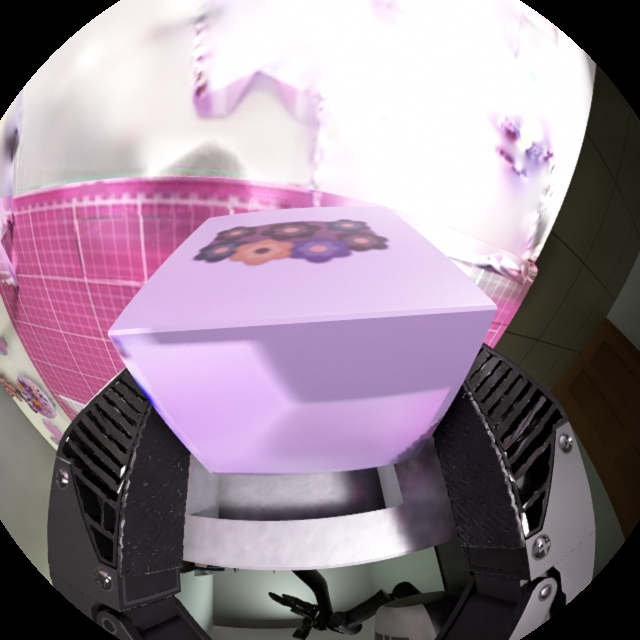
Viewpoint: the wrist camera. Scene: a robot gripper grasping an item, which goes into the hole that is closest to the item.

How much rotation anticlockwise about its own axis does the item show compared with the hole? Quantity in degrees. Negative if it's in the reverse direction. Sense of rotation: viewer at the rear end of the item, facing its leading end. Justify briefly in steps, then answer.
Across its leading end, its midline runs from (223, 398) to (392, 386)
Matched to the hole, that would run from (223, 399) to (392, 386)
So it's rolled about 1° clockwise
So: -1
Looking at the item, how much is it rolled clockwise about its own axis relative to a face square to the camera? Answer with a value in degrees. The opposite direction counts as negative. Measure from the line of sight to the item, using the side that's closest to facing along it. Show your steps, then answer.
Across its leading end, its midline runs from (223, 398) to (392, 386)
Square to the camera, that would run from (223, 400) to (391, 385)
So it's rolled about 2° clockwise
So: 2
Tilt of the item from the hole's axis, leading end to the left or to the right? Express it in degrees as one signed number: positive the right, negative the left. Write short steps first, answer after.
Leading end at (307, 395)
50 mm back along its center line: (297, 277)
If it were straight, that would be at (293, 275)
The difference has a component of 3.8 px to the right
At about 3.87 px/mm, that's 3.8 / 3.87 = 1.0 mm
Its rear end leans asin(1.0 / 50) = 1° that way, so its leading end points to the left
So: -1
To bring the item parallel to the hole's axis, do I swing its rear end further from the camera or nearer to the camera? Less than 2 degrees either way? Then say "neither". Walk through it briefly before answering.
If it were straight, the item would be seen about 37° from end-on
It's seen about 36° from end-on
Its rear end leans 37 - 36 = 1° nearer to the camera, so its leading end points further from the camera
So: neither
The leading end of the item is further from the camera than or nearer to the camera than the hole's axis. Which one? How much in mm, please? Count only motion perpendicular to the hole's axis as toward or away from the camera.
9.7 mm further
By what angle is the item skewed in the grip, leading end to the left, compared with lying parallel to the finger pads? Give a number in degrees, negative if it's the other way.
0
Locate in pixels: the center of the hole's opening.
(287, 431)
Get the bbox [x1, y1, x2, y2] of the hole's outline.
[187, 359, 404, 515]
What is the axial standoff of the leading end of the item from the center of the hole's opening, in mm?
7.9
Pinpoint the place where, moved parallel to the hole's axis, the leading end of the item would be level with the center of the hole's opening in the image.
(309, 406)
